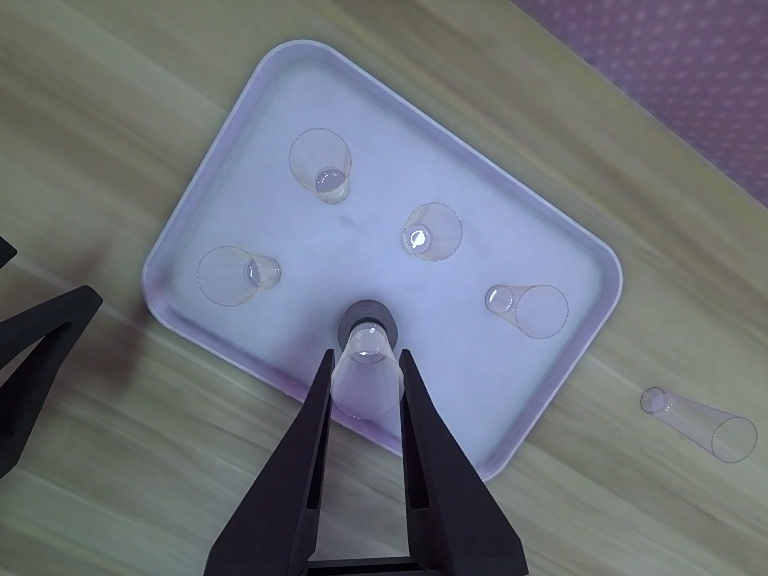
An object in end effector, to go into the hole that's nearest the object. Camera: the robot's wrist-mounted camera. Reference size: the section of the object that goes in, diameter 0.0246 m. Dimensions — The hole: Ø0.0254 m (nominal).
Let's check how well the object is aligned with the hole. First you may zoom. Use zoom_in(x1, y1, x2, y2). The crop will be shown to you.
zoom_in(310, 300, 430, 420)
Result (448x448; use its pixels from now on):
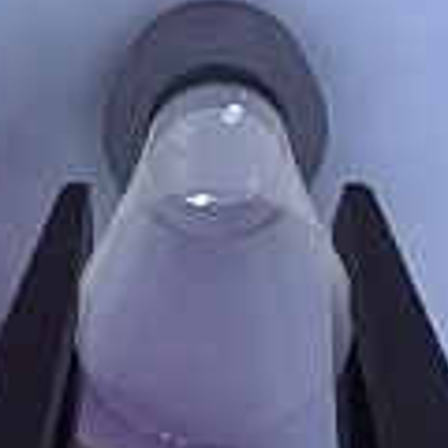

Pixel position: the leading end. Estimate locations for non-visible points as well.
[218, 147]

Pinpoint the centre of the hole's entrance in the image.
[216, 132]

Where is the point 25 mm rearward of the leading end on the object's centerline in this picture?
[215, 211]

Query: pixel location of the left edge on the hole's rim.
[145, 134]

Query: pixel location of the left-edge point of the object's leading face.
[147, 148]

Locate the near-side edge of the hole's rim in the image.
[215, 62]

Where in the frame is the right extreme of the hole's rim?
[286, 130]

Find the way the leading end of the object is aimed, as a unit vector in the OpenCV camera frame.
[-0.04, -0.19, 0.98]

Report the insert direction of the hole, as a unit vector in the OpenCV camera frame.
[-0.06, -0.10, 0.99]

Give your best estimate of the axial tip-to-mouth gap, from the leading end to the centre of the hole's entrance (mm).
11.0

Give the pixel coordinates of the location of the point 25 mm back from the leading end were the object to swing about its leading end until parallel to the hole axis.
[219, 196]

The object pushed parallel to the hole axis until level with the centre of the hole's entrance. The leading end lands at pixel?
[217, 130]

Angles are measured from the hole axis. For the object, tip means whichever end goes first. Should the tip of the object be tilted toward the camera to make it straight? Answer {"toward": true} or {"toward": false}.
{"toward": false}

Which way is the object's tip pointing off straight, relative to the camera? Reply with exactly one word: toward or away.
toward

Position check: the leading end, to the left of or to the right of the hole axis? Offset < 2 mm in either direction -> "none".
none

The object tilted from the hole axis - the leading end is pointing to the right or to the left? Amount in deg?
1 degree right

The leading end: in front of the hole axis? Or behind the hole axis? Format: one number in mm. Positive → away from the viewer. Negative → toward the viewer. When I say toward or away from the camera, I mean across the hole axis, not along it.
-0.4
